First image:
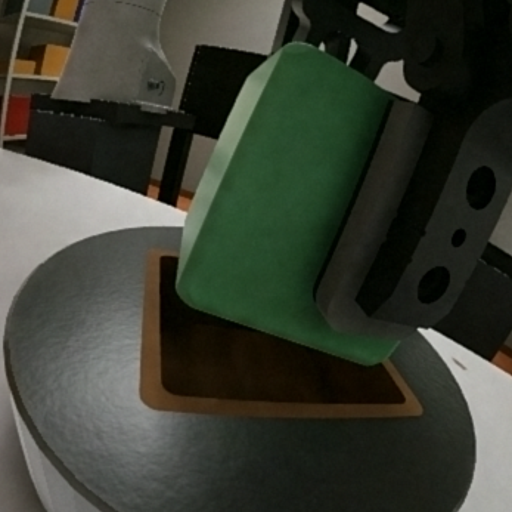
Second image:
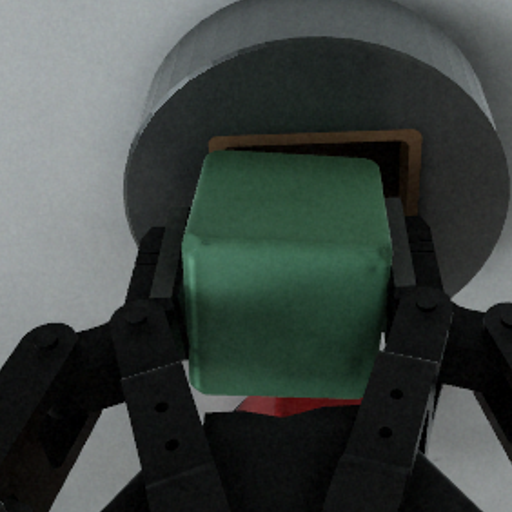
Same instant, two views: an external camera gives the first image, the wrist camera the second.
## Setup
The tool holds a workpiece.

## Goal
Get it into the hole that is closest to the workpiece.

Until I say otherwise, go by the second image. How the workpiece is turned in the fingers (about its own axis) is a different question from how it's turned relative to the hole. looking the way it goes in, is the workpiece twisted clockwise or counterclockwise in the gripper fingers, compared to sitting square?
clockwise

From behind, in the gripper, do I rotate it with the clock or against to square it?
against

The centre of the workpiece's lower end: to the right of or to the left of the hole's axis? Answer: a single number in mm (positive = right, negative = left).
-9

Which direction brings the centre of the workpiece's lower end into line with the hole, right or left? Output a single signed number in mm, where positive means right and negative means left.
9

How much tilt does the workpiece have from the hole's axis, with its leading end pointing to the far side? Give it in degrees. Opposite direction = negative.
8

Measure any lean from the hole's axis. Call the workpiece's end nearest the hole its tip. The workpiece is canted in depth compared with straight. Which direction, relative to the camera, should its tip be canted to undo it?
Toward the camera

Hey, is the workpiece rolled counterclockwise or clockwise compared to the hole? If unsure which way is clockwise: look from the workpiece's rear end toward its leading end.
Clockwise

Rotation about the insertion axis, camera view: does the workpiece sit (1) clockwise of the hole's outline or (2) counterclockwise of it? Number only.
1
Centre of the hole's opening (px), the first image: (272, 319)
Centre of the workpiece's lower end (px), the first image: (269, 287)
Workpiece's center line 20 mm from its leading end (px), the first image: (307, 216)
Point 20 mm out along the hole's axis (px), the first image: (303, 241)
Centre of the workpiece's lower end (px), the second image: (290, 225)
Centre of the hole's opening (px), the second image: (319, 217)
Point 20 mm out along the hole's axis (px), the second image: (321, 262)
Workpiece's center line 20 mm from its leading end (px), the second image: (288, 263)
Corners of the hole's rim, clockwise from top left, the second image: (221, 147), (409, 140), (403, 276), (242, 283)
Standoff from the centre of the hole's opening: 4 mm
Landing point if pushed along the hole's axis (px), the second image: (290, 217)
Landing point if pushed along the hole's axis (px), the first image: (265, 300)
